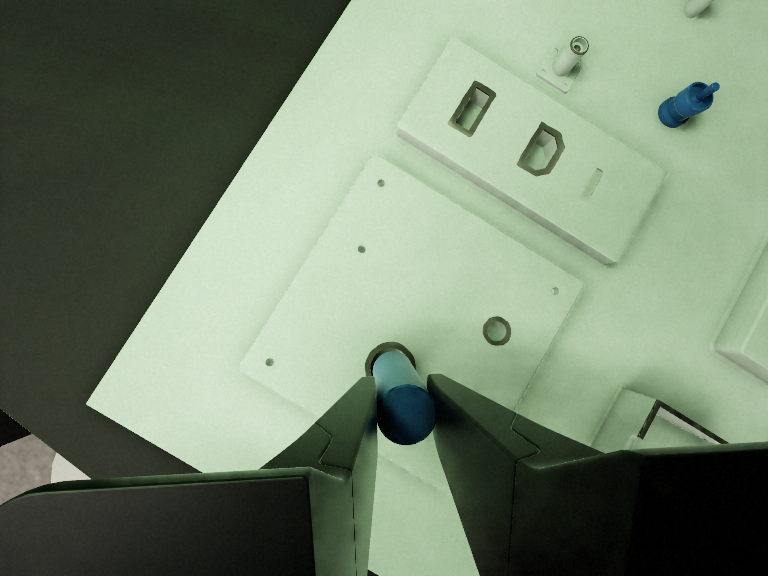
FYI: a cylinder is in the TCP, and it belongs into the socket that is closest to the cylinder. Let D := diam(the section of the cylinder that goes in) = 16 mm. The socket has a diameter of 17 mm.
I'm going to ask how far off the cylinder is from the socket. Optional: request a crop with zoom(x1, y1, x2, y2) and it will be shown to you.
zoom(320, 330, 440, 450)
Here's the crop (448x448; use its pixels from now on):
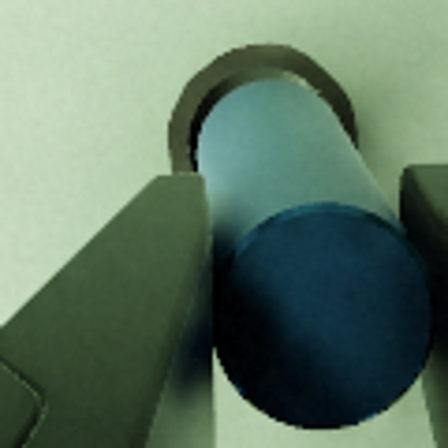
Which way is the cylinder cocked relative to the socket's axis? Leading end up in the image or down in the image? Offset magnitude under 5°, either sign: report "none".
none
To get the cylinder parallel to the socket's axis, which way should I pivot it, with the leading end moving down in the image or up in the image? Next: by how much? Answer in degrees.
2° down
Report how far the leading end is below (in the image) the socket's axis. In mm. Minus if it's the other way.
-0.5
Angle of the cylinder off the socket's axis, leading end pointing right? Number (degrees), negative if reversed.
0
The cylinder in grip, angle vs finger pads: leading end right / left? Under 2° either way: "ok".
ok
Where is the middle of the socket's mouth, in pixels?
[262, 143]
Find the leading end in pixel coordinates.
[271, 152]
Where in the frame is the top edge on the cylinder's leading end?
[271, 78]
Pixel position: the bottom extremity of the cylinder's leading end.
[271, 227]
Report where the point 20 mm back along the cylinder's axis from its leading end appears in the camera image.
[287, 202]
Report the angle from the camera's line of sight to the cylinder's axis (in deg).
14
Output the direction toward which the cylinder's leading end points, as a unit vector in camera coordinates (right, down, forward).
[-0.05, 0.01, 1.00]
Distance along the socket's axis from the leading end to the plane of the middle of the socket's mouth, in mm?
Hard to tell from nearly end-on: probably 0 to 13 mm. A side view would help.
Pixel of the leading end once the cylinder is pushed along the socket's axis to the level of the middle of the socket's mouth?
[265, 138]
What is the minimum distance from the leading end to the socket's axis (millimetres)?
0.6
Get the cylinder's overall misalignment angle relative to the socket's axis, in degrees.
2
